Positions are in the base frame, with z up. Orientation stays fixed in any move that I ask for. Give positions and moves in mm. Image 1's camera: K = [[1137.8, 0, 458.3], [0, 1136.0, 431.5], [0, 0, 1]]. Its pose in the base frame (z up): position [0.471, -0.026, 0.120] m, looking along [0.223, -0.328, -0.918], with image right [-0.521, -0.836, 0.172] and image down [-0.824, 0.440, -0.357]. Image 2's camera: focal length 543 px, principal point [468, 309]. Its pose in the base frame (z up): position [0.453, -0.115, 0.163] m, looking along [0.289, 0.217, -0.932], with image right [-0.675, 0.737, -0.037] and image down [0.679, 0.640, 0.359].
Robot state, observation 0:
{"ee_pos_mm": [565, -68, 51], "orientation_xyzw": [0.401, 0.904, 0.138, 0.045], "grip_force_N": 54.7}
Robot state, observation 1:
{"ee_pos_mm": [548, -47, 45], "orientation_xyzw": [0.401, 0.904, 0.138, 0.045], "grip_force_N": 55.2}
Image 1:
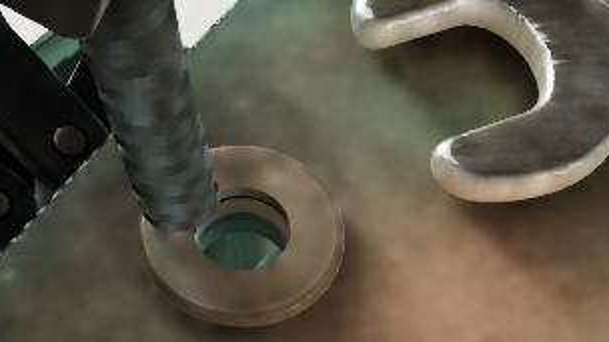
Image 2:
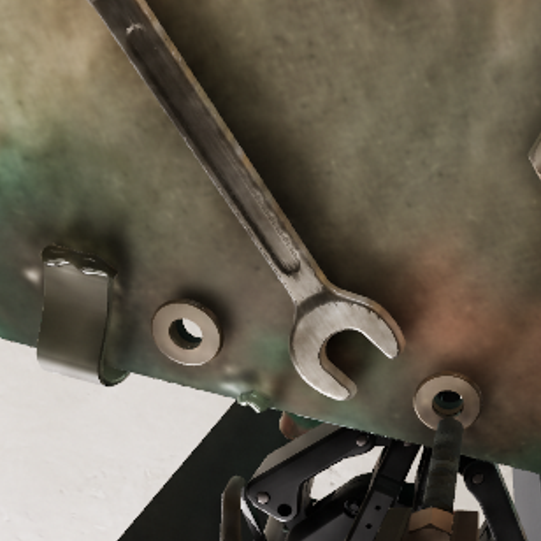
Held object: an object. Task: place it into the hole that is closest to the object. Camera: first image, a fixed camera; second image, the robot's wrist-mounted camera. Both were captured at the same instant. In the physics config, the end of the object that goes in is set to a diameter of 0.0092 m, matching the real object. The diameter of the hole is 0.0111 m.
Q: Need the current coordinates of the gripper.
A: [548, -47, 45]
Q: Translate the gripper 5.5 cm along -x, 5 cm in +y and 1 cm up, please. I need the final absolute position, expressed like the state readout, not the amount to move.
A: [493, 3, 55]
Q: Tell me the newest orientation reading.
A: [0.401, 0.904, 0.138, 0.045]
